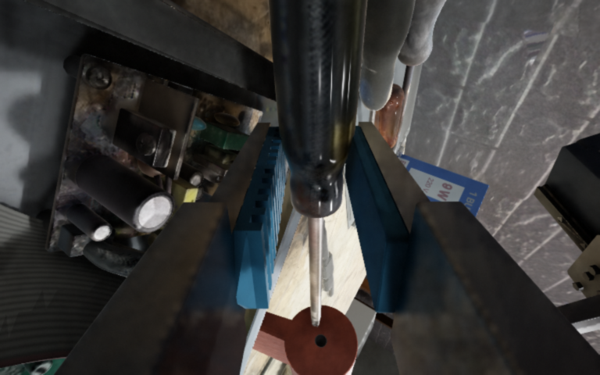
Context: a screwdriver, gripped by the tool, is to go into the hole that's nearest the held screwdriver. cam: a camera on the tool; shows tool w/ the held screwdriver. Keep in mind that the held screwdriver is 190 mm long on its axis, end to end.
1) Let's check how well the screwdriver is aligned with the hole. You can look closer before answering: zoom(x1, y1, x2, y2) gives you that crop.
zoom(280, 275, 380, 375)
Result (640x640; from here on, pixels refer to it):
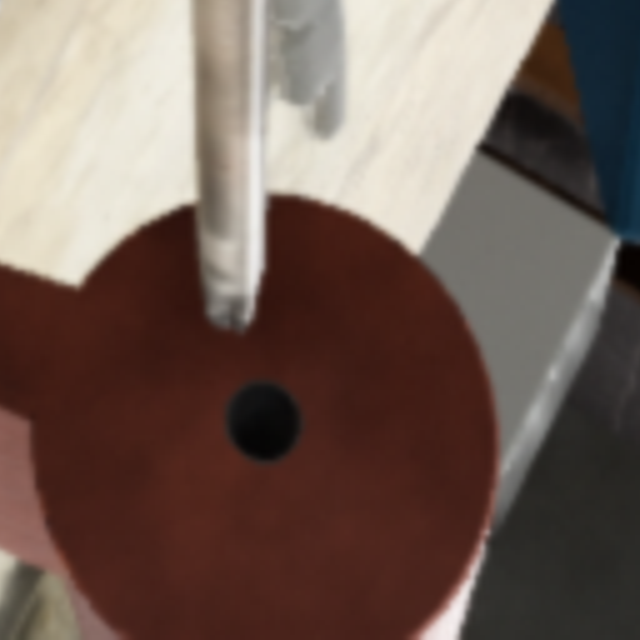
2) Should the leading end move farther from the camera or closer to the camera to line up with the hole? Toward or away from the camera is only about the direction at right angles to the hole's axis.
closer
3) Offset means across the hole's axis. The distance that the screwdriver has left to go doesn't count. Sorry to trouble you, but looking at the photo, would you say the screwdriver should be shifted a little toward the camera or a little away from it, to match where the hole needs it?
toward
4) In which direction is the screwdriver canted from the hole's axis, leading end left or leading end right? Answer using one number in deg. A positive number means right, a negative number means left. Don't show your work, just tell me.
-1
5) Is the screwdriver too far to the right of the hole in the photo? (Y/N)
N
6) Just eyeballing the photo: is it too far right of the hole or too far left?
It's too far left.
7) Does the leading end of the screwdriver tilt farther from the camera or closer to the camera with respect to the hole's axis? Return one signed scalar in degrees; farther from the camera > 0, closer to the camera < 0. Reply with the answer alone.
-3
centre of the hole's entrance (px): (263, 421)
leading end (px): (231, 321)
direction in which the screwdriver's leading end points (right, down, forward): [0.03, 0.71, 0.71]
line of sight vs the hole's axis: 16°
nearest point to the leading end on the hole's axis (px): (262, 384)
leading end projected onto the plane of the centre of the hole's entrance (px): (233, 360)
